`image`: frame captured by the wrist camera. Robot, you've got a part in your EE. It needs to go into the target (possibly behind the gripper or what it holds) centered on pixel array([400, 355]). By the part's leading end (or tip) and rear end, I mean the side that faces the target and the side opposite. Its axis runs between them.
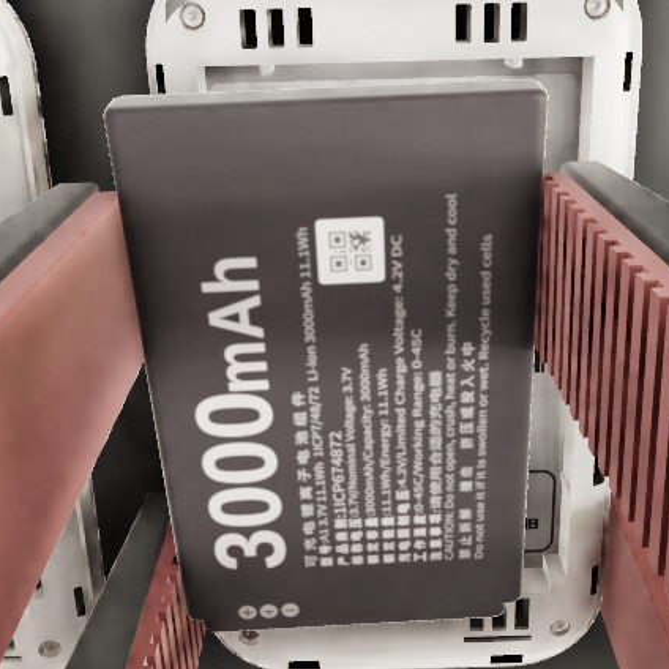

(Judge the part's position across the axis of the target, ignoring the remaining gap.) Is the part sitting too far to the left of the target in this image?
Yes

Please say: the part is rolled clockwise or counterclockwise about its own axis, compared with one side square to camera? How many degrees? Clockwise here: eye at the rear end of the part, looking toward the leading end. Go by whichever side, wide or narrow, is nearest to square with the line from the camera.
1 degree counterclockwise

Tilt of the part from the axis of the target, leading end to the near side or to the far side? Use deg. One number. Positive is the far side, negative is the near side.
-8

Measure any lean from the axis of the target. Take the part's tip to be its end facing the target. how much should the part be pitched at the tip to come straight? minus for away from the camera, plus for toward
-8°

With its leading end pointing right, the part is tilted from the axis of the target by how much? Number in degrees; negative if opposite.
-1

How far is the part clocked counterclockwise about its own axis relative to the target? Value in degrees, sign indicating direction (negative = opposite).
1
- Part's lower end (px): (342, 376)
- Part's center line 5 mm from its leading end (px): (343, 396)
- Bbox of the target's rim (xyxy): [193, 52, 596, 601]
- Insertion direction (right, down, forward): [-0.02, -0.37, 0.93]
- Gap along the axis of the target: 7 mm
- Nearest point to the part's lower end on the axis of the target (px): (402, 373)
